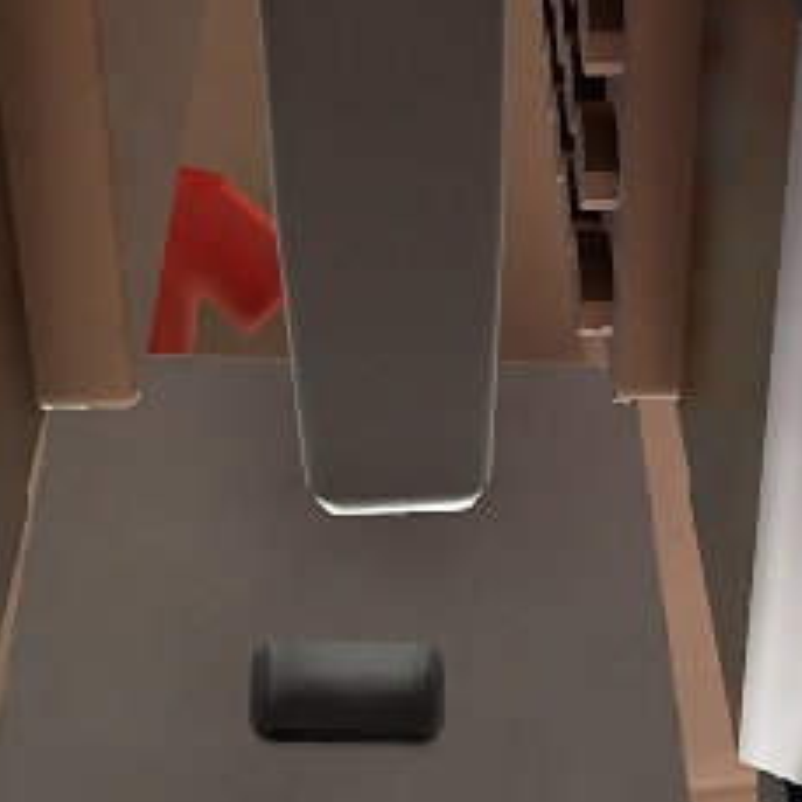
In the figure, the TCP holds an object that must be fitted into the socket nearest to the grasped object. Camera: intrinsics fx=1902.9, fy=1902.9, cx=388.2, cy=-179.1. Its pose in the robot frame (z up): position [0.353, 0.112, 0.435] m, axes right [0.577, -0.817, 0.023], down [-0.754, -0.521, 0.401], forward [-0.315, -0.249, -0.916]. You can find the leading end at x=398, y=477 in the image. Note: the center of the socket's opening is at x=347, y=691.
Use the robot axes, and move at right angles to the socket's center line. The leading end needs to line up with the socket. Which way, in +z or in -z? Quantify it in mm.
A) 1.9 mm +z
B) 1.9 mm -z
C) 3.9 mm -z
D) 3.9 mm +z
D
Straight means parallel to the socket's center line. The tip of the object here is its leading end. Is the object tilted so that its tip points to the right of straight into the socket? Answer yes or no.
yes
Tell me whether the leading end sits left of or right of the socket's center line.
Right
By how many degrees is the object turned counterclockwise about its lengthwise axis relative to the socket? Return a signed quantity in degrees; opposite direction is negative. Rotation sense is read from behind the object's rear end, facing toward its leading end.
1
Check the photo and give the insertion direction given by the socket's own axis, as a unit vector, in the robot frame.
[-0.82, -0.54, -0.20]
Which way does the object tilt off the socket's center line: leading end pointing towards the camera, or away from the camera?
Away
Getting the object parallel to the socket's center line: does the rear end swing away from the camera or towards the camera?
Away
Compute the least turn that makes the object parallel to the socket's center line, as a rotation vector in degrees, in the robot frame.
[-3, 5, -3]
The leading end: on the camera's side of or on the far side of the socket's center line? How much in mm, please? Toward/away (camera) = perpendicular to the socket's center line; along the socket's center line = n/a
4.2 mm to the far side
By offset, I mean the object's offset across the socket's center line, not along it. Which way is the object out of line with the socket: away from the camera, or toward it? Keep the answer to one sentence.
It is out of line away from the camera.
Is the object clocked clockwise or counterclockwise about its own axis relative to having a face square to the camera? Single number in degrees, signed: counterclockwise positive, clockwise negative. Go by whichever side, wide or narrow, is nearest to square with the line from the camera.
0
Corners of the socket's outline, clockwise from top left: x=252, y=639, x=443, y=642, x=446, y=744, x=246, y=741
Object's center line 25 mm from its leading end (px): x=392, y=299
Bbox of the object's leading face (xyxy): [315, 439, 481, 517]
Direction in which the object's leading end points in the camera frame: [0.02, 0.75, 0.66]
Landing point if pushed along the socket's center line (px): x=387, y=648
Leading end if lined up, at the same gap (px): x=354, y=520
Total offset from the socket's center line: 5.4 mm
